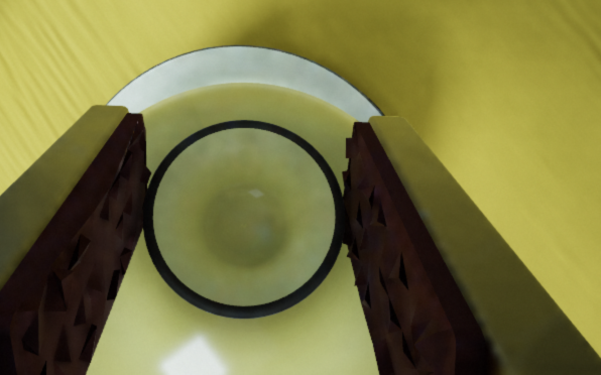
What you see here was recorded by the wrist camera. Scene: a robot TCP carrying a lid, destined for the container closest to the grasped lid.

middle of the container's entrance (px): (233, 230)
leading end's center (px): (243, 252)
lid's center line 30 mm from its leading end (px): (244, 212)
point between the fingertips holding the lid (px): (246, 168)
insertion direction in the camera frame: [0.14, 0.00, 0.99]

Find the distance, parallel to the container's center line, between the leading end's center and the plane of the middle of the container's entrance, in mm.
Hard to tell from nearly end-on: about 13 to 26 mm. A side view would help.
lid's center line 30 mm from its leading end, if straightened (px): (208, 306)
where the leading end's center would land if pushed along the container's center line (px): (258, 229)

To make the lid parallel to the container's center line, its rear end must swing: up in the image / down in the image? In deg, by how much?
down, 24 degrees

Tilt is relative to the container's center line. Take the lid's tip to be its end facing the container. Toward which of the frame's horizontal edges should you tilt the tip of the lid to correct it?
Toward the top edge

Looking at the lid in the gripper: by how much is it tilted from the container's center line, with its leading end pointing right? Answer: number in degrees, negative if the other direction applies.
-8

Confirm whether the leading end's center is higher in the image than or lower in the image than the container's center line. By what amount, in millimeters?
0 mm
